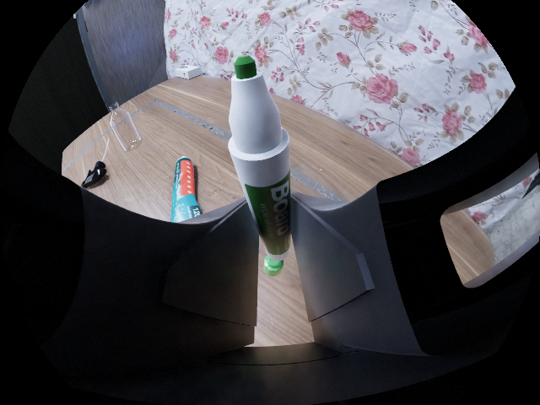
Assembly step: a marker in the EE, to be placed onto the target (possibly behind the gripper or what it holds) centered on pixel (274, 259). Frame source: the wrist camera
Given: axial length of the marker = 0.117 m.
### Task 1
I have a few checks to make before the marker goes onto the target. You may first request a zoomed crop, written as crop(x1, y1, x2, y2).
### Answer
crop(240, 190, 340, 290)
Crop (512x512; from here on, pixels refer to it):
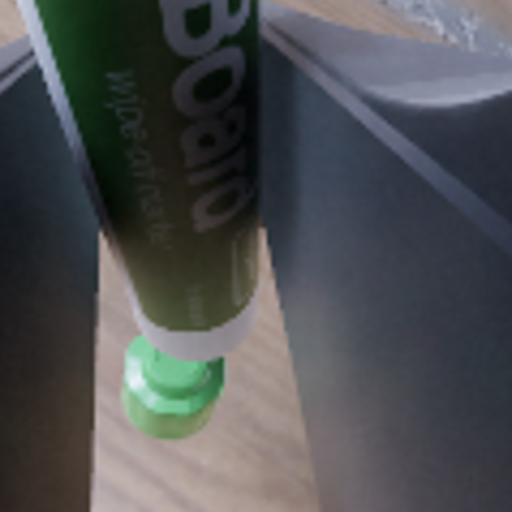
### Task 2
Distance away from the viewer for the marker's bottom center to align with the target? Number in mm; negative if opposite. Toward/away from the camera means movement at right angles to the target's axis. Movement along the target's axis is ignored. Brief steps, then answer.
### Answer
Bottom at [197, 303], target at [178, 355]
Gap along the axis ≈ 20.5 mm
Pushed straight on, it lands at [187, 345]
Its miss has a component of 12.4 px away from the viewer
Scale that way ≈ 6.04 px/mm
Offset = 12.4 / 6.04 = 2.1 mm
So: -2.1
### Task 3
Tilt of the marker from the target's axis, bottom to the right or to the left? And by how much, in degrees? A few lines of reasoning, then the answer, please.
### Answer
Bottom at [197, 303]
50 mm back along its center line: [164, 123]
If it were straight, that would be at [238, 125]
The difference has a component of 72.5 px to the left
At about 10.96 px/mm, that's 72.5 / 10.96 = 6.6 mm
Its upper end leans asin(6.6 / 50) = 8° that way, so its bottom points to the right
So: Right, 8°
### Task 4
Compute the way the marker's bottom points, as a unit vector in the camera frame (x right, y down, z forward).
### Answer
[0.10, 0.55, 0.83]
